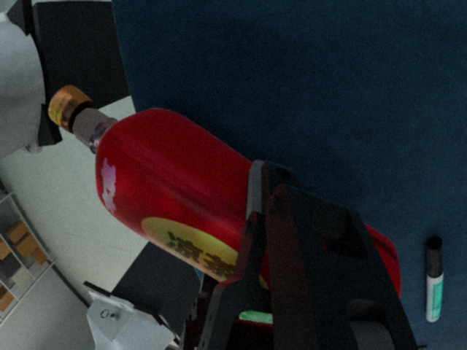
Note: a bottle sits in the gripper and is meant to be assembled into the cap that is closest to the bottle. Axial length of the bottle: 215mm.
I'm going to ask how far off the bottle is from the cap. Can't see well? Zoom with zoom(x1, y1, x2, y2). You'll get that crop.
zoom(30, 70, 160, 200)
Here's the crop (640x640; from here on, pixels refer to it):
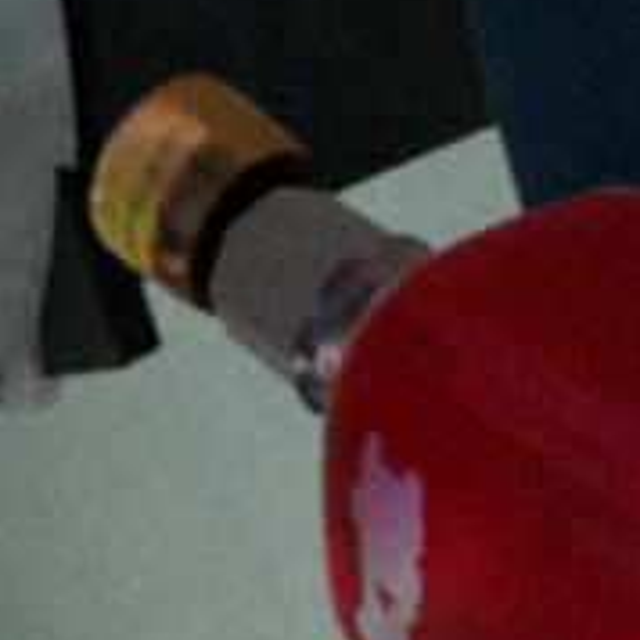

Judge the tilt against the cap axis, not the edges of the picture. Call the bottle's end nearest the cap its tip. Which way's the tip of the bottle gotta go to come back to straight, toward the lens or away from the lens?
Toward

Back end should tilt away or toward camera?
away

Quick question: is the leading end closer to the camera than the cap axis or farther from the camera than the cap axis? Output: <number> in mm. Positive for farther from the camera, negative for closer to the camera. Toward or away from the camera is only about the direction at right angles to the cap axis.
0
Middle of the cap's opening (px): (256, 234)
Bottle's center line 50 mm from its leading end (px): (508, 428)
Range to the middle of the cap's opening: 18.6 cm
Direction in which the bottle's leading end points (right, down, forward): [-0.85, -0.51, 0.13]
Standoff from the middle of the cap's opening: 6 mm
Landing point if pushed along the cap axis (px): (249, 242)
